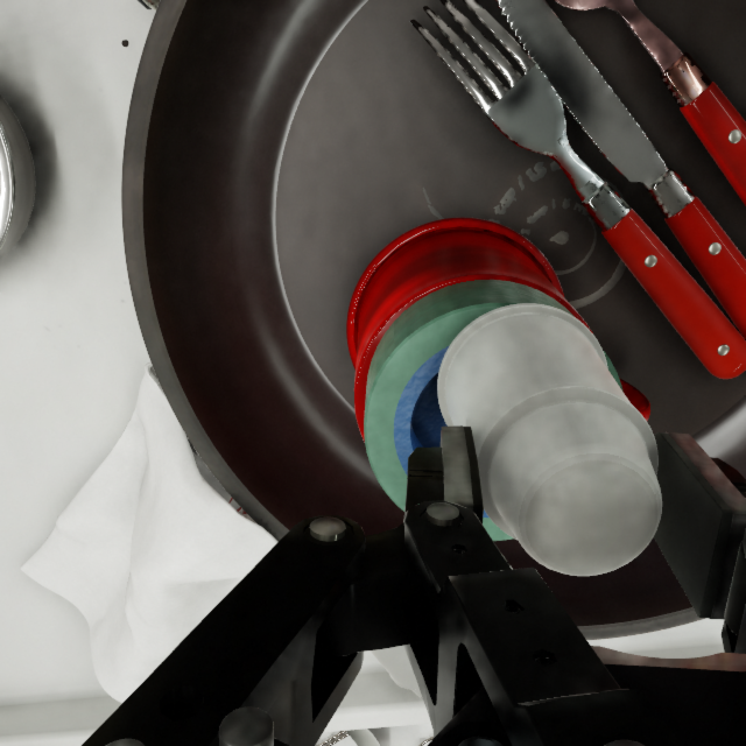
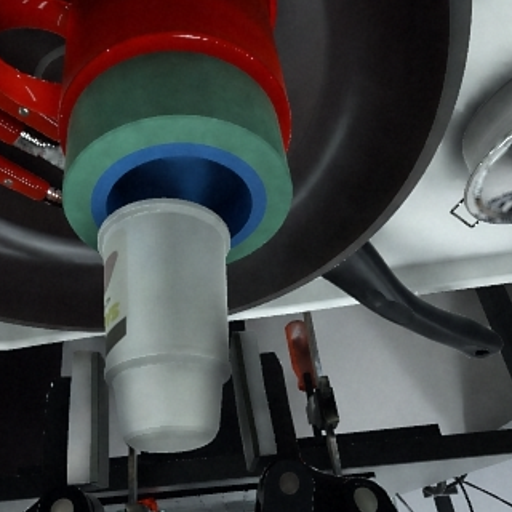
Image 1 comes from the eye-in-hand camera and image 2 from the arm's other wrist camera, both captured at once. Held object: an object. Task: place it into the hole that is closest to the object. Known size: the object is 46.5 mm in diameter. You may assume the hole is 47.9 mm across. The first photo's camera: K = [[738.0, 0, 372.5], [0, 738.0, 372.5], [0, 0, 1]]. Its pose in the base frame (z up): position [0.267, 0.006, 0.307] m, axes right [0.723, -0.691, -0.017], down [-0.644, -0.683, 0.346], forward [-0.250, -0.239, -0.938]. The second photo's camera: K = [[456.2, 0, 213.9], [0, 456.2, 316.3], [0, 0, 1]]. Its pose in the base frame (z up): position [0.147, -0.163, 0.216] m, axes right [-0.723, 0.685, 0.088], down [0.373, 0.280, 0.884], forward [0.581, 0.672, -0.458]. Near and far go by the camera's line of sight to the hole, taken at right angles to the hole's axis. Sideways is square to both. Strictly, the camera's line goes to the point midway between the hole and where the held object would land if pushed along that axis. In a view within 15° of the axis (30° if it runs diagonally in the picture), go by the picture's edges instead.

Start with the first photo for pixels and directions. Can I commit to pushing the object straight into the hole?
No. Shift the object 11.6 mm left and 10.6 mm away from the camera. Then push it straight in.
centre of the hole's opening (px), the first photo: x=494, y=430
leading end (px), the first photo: x=521, y=384
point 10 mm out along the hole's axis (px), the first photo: x=499, y=445
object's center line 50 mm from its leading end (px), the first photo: x=565, y=469
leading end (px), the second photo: x=164, y=242
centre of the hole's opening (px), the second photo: x=180, y=212
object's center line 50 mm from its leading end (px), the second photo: x=168, y=374
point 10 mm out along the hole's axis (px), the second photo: x=182, y=236
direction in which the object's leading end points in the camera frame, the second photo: [-0.07, -0.89, 0.46]
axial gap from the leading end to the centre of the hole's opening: 1.1 mm
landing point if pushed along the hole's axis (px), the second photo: x=164, y=239
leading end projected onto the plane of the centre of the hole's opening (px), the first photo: x=520, y=383
